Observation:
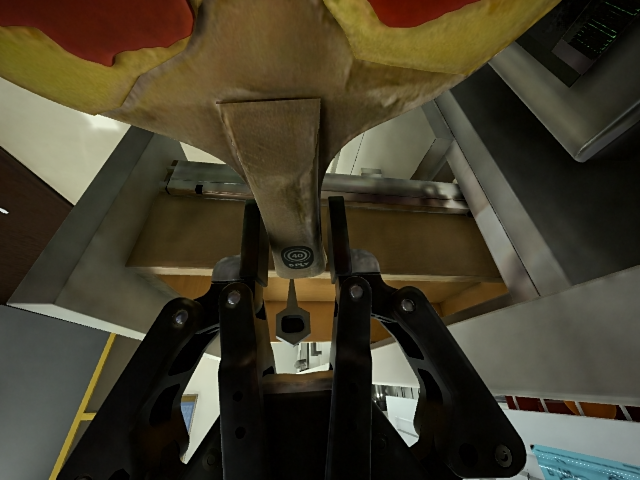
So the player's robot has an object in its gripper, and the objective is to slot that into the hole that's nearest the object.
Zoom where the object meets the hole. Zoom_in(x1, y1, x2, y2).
zoom_in(80, 60, 430, 410)
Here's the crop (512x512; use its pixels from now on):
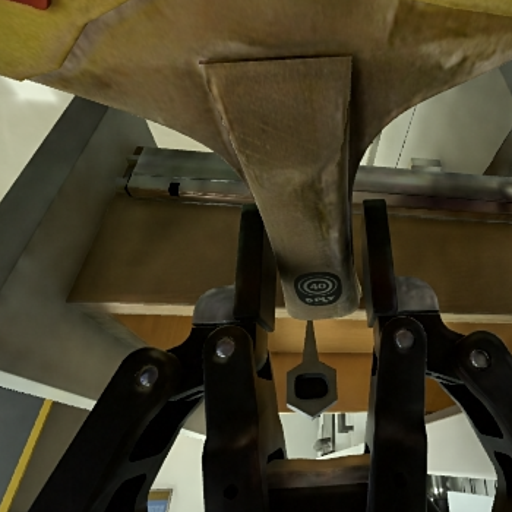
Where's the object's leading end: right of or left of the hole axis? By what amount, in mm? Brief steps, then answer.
Leading end at (323, 295), hole at (311, 385)
Gap along the axis ≈ 208.7 mm
Pushed straight in, it lands at (315, 387)
Its miss has a component of 4.2 px right
Scale that way ≈ 1.02 px/mm
Offset = 4.2 / 1.02 = 4.1 mm
=> right, 4.1 mm
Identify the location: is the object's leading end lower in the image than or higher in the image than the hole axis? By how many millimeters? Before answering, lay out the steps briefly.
Leading end at (323, 295), hole at (311, 385)
Gap along the axis ≈ 208.7 mm
Pushed straight in, it lands at (315, 387)
Its miss has a component of 1.8 px down in the image
Scale that way ≈ 1.07 px/mm
Offset = 1.8 / 1.07 = 1.7 mm
=> lower, 1.7 mm
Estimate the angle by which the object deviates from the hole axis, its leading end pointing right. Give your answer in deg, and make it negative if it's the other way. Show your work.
Leading end at (323, 295)
50 mm back along its center line: (313, 225)
If it were straight, that would be at (329, 226)
The difference has a component of 15.9 px left
At about 3.21 px/mm, that's 15.9 / 3.21 = 5.0 mm
Its rear end leans asin(5.0 / 50) = 6° that way, so its leading end points right
=> 6
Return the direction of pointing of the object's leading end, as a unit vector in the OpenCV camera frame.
[-0.01, 0.52, 0.86]
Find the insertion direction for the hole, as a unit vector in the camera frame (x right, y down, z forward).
[-0.11, 0.52, 0.85]
